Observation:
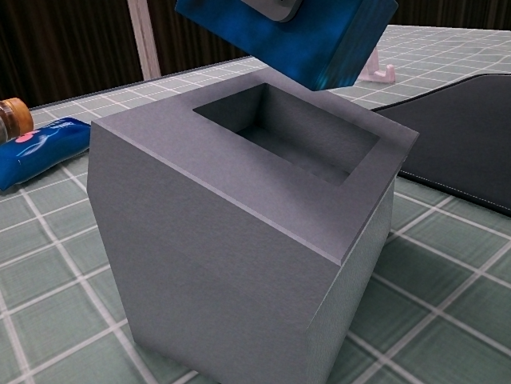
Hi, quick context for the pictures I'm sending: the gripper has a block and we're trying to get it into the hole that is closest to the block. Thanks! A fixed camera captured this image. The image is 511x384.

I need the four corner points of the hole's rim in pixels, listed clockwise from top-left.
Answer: (190, 109), (265, 82), (381, 137), (338, 187)
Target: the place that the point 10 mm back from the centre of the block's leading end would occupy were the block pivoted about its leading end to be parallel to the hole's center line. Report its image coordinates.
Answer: (280, 28)
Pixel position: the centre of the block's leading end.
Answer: (273, 52)
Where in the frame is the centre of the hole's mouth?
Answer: (295, 124)
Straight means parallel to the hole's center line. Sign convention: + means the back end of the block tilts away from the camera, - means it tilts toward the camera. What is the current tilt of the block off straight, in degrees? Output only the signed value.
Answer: +6
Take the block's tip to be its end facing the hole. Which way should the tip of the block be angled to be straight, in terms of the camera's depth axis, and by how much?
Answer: Away from the camera, 6°
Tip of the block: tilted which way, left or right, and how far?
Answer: 8° to the left
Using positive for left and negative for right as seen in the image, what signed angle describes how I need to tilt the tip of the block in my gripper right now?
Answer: -8°
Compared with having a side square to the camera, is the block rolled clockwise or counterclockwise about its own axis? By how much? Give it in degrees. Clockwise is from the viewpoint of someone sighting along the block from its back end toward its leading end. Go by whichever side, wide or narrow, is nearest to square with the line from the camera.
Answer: clockwise, 21°
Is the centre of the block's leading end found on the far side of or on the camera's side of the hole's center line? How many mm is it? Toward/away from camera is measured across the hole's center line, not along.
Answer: far side, 12.9 mm
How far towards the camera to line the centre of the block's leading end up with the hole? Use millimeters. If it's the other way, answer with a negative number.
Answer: 12.9
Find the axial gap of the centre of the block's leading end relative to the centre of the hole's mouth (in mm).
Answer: 22.4 mm
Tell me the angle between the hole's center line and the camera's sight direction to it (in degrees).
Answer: 68°
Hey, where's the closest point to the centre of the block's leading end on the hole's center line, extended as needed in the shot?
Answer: (313, 74)
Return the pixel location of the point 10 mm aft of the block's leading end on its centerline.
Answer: (283, 29)
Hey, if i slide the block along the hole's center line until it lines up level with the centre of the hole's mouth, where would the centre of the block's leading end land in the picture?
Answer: (258, 100)
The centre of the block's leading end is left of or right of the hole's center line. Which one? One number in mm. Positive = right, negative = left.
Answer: -18.5
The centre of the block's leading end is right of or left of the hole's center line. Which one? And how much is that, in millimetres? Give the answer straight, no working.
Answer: left, 18.5 mm
